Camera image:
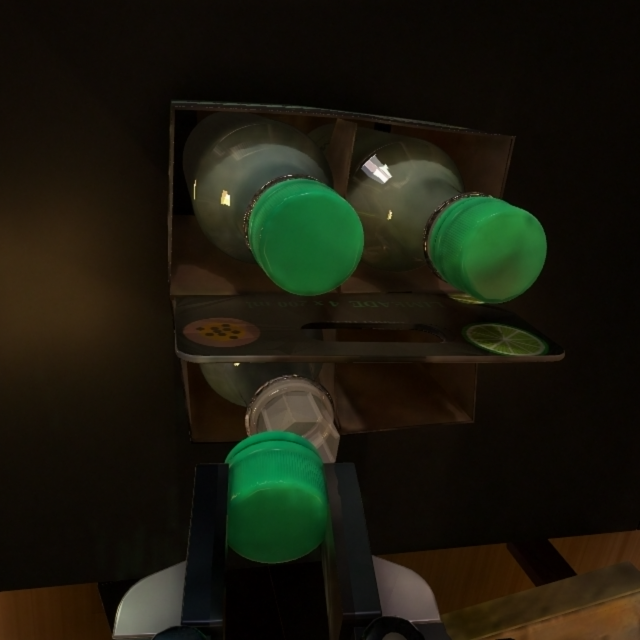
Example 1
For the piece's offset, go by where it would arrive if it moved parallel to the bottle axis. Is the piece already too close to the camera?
Yes

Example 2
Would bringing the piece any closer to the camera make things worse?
Yes

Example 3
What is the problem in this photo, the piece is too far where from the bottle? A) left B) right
A

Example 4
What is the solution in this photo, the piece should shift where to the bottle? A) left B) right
B

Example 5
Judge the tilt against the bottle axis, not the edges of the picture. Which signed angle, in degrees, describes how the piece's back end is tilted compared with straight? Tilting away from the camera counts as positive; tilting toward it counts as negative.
+3.4°

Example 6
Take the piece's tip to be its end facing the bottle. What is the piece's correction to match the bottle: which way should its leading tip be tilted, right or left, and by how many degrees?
Left, 8.5 degrees
